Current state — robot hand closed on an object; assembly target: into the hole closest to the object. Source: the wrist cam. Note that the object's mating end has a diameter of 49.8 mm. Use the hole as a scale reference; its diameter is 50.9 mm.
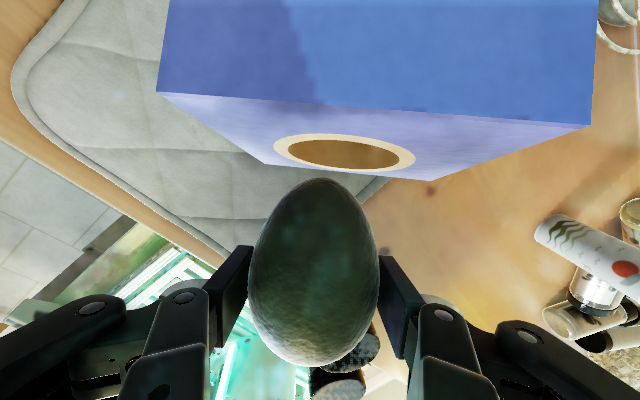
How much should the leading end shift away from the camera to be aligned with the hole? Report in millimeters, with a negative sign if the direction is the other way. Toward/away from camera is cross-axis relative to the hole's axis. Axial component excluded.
-1.8
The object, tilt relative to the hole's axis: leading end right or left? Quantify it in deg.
left, 1 deg
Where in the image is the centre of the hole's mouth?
(342, 157)
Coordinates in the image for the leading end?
(323, 177)
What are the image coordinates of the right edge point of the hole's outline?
(397, 163)
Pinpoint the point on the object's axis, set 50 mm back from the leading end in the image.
(313, 283)
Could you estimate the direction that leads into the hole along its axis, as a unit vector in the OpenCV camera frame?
[0.12, -0.99, 0.05]
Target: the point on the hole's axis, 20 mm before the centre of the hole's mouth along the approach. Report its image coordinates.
(337, 200)
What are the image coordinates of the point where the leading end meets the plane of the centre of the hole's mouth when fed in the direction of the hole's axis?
(326, 156)
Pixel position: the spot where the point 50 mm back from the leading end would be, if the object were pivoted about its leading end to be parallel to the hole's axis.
(311, 283)
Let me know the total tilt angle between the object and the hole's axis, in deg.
1 deg
